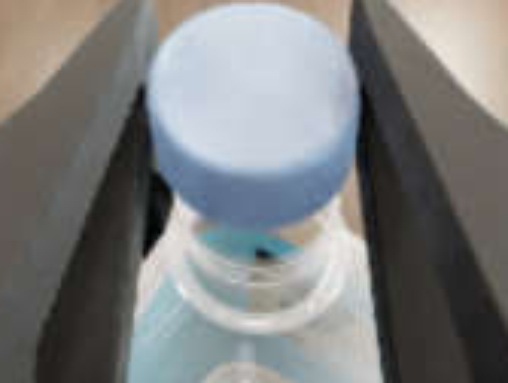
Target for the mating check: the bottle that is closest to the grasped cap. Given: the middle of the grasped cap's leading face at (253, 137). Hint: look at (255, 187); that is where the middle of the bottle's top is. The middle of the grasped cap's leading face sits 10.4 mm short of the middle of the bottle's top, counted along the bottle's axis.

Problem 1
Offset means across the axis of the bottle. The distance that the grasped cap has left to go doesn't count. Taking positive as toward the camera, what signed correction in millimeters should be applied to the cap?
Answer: +2 mm
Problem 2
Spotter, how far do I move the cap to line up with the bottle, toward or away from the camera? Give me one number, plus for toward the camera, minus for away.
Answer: +2 mm
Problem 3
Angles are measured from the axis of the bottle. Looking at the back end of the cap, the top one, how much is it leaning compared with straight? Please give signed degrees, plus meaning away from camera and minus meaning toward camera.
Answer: -5°
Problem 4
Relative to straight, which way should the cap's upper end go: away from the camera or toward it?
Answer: Its upper end should go away from the camera.
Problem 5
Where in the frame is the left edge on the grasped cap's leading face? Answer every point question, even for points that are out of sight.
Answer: (155, 136)
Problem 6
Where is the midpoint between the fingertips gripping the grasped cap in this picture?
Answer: (251, 10)
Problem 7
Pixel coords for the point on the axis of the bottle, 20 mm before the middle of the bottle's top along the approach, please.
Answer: (253, 111)
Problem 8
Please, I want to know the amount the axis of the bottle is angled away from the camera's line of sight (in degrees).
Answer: 32°
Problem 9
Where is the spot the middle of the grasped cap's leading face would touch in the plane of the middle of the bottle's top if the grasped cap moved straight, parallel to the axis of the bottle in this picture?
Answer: (253, 175)
